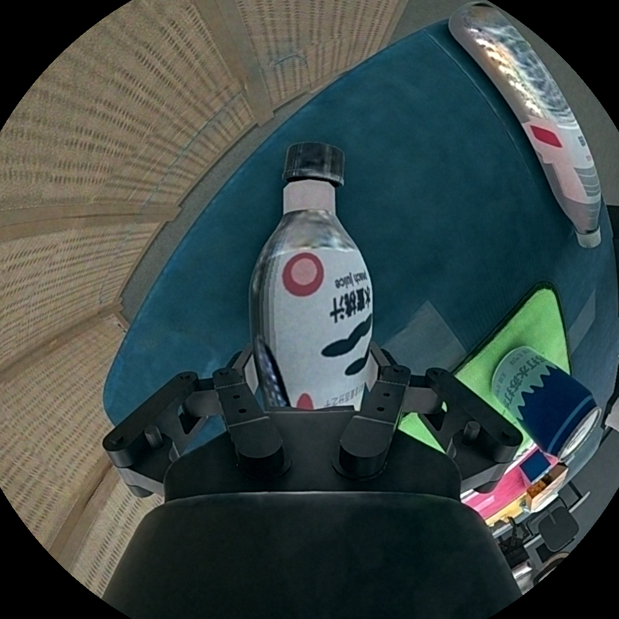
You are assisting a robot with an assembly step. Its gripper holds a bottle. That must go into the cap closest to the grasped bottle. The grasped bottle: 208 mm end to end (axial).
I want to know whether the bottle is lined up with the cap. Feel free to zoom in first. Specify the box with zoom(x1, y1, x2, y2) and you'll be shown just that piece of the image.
zoom(170, 120, 390, 340)
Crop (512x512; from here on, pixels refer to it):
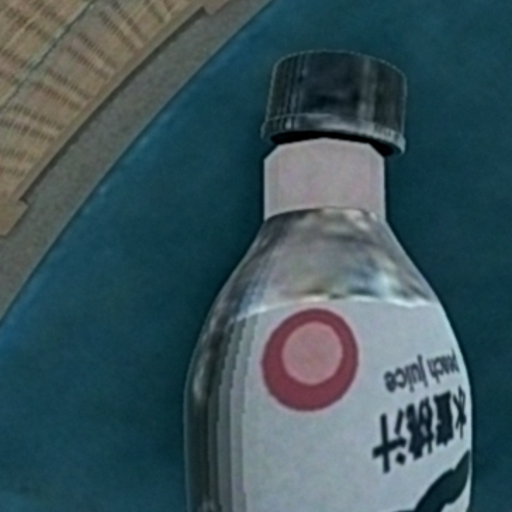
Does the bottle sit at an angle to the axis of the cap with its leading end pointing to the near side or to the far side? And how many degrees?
8° to the far side
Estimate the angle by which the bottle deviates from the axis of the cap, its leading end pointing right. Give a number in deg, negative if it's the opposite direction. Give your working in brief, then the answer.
Leading end at [323, 158]
50 mm back along its center line: [327, 365]
If it were straight, that would be at [302, 361]
The difference has a component of 24.6 px right
At about 4.17 px/mm, that's 24.6 / 4.17 = 5.9 mm
Its tail end leans asin(5.9 / 50) = 7° that way, so its leading end points left
=> -7
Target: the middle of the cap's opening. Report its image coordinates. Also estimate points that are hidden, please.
[332, 145]
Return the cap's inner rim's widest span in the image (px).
125
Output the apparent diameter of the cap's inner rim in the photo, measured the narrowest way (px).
25
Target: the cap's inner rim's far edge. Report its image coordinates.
[330, 156]
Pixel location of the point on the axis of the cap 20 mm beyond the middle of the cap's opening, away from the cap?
[323, 226]
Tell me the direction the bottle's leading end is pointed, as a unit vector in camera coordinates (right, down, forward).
[-0.02, -0.98, -0.18]
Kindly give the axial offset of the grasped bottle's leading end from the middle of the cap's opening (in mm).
3.1
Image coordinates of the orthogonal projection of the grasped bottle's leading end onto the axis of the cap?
[330, 157]
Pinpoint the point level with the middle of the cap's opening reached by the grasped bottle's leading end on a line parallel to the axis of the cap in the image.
[325, 145]
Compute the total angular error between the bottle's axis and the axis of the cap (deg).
10
